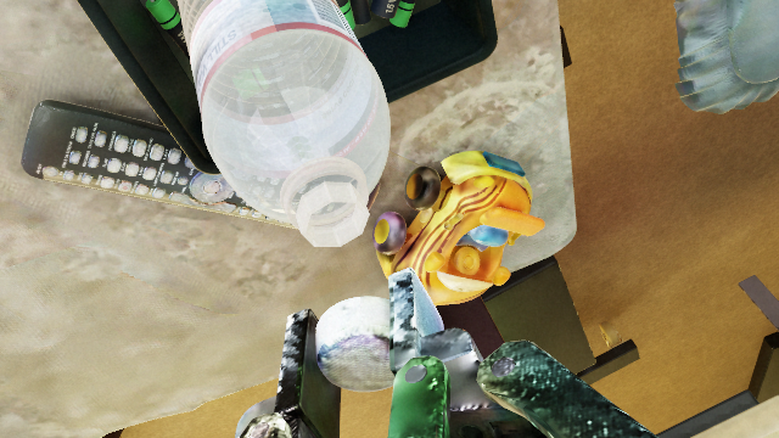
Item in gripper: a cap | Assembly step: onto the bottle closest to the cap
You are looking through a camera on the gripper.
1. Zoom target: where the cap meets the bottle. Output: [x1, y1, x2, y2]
[160, 130, 460, 430]
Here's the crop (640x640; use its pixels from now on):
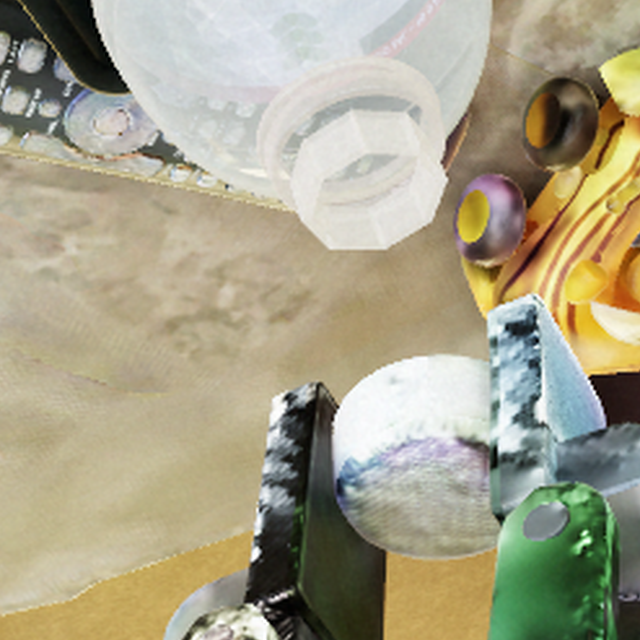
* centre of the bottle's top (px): (375, 199)
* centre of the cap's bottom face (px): (439, 430)
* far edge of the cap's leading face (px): (460, 499)
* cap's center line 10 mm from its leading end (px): (442, 491)
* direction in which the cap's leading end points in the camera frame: [-0.06, -0.61, 0.79]
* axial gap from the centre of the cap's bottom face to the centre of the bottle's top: 39 mm
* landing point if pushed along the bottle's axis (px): (362, 215)
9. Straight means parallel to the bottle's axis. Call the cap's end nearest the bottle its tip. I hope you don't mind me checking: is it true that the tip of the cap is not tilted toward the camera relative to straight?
Yes
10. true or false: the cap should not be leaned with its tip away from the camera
true
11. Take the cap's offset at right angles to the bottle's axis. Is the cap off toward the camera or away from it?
away
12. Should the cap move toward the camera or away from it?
toward
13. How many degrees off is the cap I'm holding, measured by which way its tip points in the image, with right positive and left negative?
12°
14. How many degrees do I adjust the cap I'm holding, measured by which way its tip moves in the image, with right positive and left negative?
-12°
